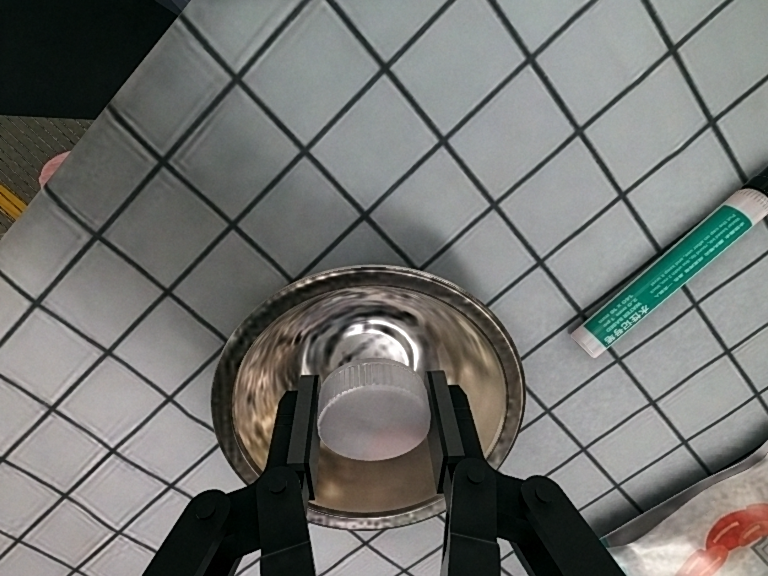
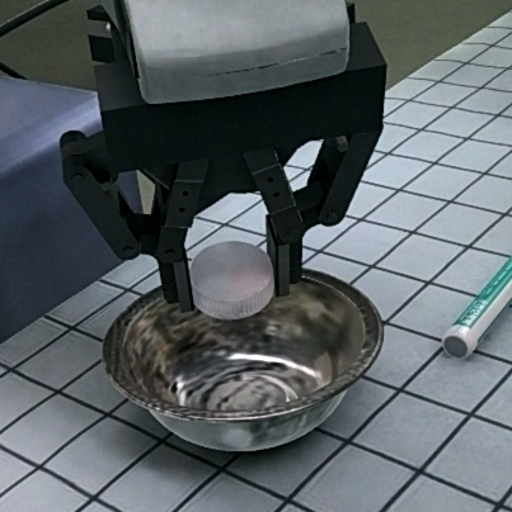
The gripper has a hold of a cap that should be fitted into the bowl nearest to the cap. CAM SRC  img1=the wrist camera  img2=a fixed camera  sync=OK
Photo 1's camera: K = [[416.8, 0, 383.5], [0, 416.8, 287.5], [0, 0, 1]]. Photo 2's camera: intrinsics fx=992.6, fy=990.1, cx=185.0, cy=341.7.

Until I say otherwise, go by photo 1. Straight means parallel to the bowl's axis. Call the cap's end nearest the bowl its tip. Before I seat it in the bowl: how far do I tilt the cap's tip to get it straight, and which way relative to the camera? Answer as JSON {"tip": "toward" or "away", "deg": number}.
{"tip": "away", "deg": 13.5}
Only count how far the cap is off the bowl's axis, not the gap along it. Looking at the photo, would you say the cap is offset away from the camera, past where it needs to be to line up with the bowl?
No
